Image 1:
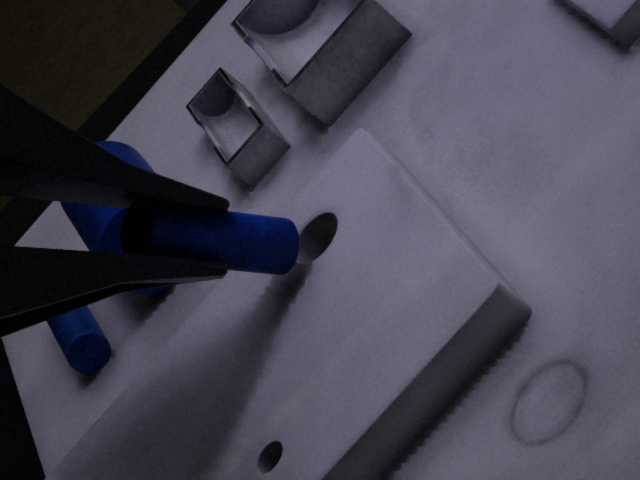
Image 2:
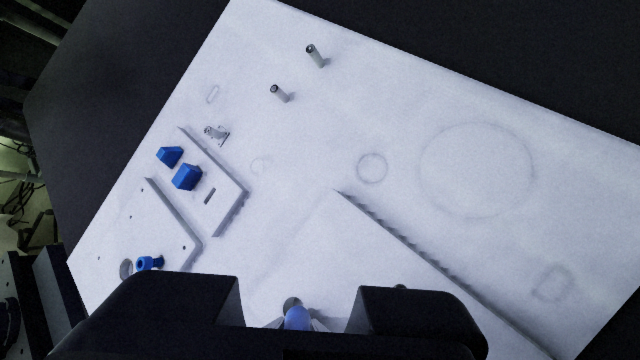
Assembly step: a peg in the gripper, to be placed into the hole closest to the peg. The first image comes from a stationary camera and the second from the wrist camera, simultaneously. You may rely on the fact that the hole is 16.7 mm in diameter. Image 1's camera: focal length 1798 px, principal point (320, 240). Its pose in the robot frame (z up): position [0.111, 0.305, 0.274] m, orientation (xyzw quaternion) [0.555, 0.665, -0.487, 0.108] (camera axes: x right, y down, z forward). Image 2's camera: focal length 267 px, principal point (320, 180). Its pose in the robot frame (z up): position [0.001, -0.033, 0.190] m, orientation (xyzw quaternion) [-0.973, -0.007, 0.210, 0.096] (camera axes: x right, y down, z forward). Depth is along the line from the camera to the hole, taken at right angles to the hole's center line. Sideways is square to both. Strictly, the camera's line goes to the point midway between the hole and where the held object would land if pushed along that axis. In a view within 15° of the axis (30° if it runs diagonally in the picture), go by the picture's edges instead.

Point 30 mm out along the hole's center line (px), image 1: (239, 179)
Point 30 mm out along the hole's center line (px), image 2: (267, 323)
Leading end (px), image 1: (283, 246)
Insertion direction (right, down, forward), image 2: [0.41, 0.19, 0.89]
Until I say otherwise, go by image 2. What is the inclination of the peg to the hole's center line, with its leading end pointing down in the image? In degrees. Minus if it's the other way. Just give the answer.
-14.8
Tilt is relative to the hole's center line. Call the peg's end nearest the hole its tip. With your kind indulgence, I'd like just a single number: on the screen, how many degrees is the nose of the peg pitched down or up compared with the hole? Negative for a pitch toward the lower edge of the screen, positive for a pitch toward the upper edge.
+14.8°
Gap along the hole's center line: 7.2 mm
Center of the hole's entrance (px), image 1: (315, 237)
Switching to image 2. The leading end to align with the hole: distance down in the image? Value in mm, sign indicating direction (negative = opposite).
-5.5
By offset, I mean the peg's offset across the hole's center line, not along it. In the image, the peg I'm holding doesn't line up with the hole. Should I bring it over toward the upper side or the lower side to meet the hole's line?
upper
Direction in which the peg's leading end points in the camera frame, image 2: [-0.05, 0.16, 0.99]
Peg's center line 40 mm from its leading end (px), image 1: (163, 233)
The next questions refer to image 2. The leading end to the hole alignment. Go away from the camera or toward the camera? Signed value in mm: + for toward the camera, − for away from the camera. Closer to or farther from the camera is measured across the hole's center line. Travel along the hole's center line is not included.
-5.1
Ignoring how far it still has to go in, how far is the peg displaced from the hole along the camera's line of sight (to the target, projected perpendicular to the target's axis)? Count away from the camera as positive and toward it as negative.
-5.1 mm
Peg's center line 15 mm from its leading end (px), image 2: (296, 327)
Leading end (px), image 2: (297, 318)
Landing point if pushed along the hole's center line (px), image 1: (301, 260)
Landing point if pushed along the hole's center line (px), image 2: (303, 315)
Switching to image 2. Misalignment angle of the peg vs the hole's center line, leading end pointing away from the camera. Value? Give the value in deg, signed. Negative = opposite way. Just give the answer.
22.6
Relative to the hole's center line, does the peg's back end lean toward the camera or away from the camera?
Toward
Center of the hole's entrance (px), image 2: (293, 310)
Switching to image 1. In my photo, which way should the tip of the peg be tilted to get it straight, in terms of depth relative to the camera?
Toward the camera
